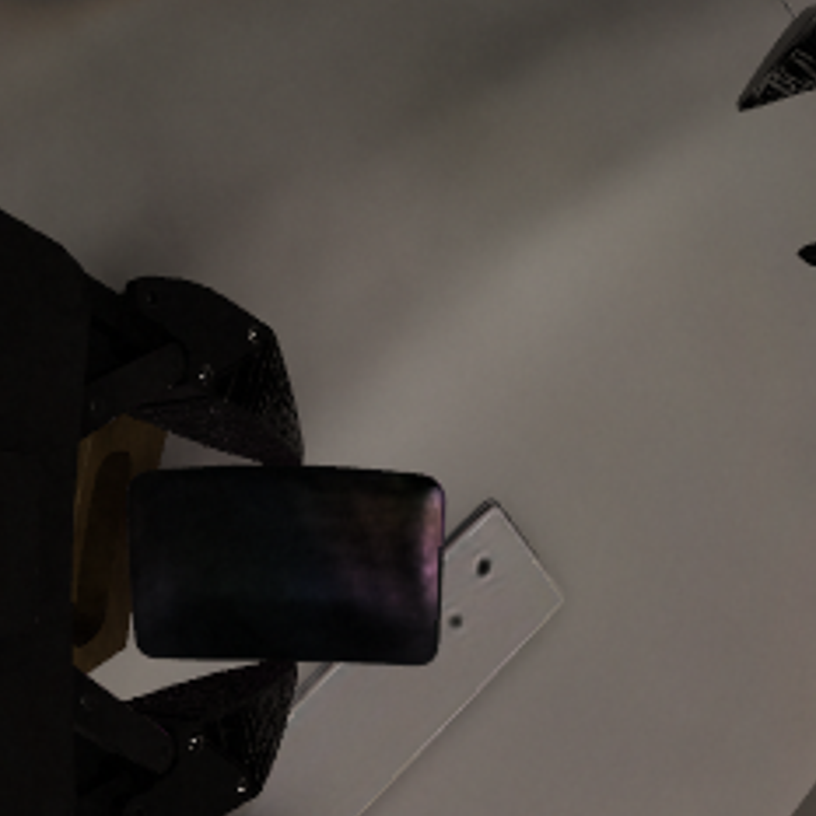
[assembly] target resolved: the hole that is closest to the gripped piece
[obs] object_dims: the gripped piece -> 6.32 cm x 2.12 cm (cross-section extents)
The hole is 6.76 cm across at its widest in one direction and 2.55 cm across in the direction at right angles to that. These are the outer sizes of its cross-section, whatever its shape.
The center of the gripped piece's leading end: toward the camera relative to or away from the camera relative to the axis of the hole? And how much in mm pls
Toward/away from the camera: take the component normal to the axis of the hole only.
Hard to tell from this view: probably between 8.0 mm toward and 4.0 mm away. A closer look or another angle would help.
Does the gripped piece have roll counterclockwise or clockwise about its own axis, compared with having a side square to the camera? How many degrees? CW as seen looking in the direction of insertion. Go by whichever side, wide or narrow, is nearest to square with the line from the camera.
Counterclockwise, 10.1 degrees
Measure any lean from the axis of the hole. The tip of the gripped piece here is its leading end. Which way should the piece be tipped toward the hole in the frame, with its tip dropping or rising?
rising
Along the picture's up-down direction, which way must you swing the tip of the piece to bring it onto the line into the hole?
Upward
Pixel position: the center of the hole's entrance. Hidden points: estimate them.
(99,549)
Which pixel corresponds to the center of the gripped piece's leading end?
(131,561)
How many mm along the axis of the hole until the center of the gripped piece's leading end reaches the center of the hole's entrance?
13.3 mm
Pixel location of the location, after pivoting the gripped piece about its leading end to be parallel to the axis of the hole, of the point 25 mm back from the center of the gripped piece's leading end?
(197,581)
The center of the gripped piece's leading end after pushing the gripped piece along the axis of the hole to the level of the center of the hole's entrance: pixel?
(99,551)
